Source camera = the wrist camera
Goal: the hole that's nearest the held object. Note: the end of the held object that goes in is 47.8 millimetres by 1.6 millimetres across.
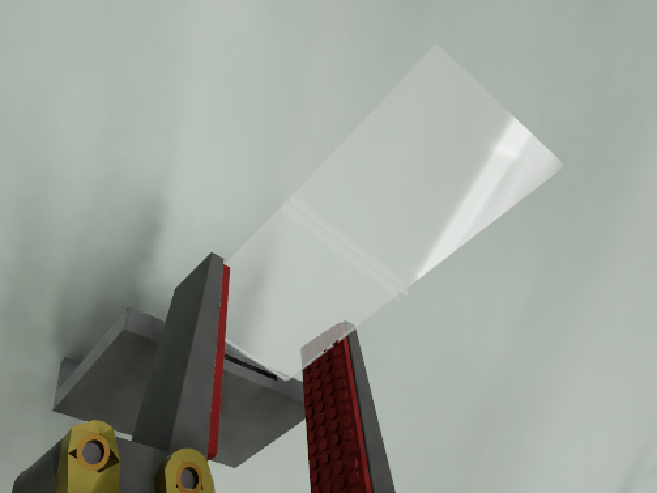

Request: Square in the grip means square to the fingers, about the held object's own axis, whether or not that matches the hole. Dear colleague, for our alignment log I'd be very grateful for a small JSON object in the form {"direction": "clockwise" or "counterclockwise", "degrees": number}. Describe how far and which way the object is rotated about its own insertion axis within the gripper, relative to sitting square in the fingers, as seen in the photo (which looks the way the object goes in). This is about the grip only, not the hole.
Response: {"direction": "clockwise", "degrees": 12}
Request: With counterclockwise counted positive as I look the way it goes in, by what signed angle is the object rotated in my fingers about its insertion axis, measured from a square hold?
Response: -12°
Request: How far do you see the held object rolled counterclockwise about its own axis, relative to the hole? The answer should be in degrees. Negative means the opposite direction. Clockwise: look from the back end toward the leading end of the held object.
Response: -12
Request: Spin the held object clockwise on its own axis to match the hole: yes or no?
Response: No
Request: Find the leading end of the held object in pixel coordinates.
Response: [235, 346]
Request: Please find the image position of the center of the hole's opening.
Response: [226, 356]
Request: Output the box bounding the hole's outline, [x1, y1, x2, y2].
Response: [169, 329, 277, 381]
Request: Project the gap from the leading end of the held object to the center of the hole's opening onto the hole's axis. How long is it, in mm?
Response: 7.4 mm
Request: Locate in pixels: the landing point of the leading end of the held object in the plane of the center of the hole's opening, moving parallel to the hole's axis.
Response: [223, 357]
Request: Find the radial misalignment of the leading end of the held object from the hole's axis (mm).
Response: 1.6 mm
